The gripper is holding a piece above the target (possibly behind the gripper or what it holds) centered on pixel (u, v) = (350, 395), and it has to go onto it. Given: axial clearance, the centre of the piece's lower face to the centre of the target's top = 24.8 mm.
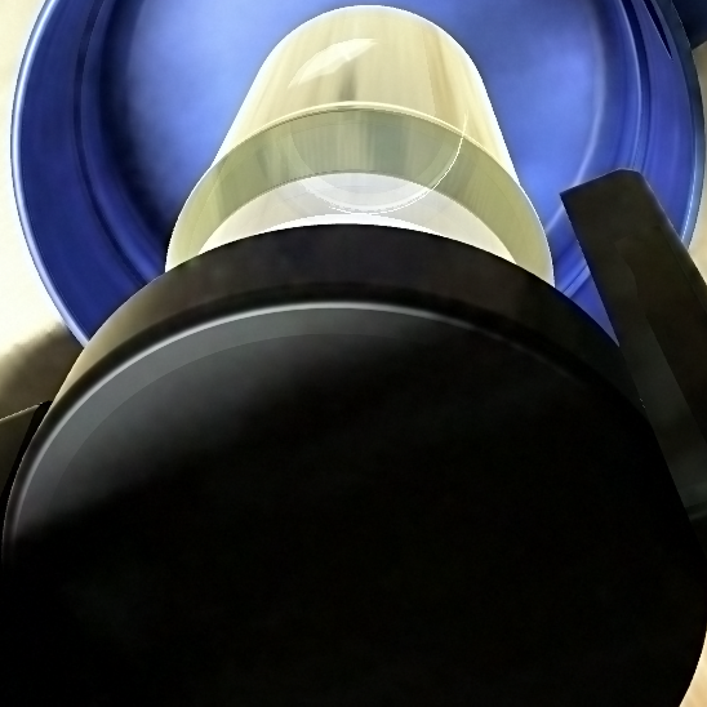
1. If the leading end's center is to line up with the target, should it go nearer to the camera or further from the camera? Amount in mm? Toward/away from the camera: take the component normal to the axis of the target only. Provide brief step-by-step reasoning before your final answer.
Leading end at (351, 512), target at (350, 395)
Gap along the axis ≈ 24.8 mm
Pushed straight on, it lands at (359, 361)
Its miss has a component of 34.6 px nearer to the camera
Scale that way ≈ 8.59 px/mm
Offset = 34.6 / 8.59 = 4.0 mm
=> 4.0 mm further
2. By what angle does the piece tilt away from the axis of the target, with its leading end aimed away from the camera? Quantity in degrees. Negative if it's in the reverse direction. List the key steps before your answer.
Leading end at (351, 512)
10 mm back along its center line: (345, 599)
If it were straight, that would be at (347, 599)
The difference has a component of 0.4 px further from the camera
At about 11.33 px/mm, that's 0.4 / 11.33 = 0.0 mm
Its back end leans asin(0.0 / 10) = 0° that way
=> 0
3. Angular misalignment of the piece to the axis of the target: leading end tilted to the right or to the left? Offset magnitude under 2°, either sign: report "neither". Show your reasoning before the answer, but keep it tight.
Leading end at (351, 512)
10 mm back along its center line: (345, 599)
If it were straight, that would be at (347, 599)
The difference has a component of 1.6 px to the left
At about 14.11 px/mm, that's 1.6 / 14.11 = 0.1 mm
Its back end leans asin(0.1 / 10) = 1° that way, so its leading end points to the right
=> neither
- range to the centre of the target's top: 11.1 cm
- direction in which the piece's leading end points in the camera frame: [0.09, -0.36, 0.93]
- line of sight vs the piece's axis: 37°
